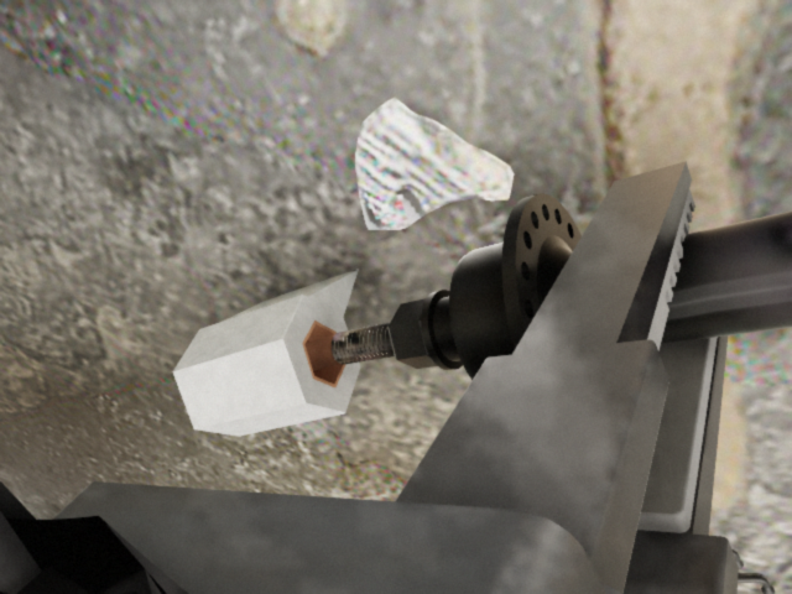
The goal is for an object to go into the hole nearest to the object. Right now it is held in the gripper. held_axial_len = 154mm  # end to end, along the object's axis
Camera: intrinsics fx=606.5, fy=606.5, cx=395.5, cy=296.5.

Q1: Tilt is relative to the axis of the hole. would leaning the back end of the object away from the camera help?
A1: yes

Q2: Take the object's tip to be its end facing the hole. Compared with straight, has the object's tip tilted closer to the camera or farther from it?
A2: Farther from the camera.

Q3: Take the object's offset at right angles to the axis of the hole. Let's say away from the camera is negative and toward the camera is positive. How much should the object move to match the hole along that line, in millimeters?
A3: -3.1 mm

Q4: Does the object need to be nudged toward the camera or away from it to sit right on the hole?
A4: Away from it

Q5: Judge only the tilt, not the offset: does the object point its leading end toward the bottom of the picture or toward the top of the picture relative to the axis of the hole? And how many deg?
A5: 4° up

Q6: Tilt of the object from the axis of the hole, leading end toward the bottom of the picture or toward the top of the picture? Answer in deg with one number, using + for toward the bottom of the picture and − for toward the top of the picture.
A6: -4

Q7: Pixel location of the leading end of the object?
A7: (339, 348)

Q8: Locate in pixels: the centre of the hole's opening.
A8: (325, 354)

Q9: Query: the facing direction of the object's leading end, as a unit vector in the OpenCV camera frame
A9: [-0.80, 0.18, 0.57]

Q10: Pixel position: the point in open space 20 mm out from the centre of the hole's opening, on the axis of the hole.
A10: (395, 335)

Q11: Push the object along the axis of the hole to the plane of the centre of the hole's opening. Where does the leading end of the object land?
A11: (317, 354)

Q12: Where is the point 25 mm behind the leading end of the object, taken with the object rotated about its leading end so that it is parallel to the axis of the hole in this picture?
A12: (433, 322)
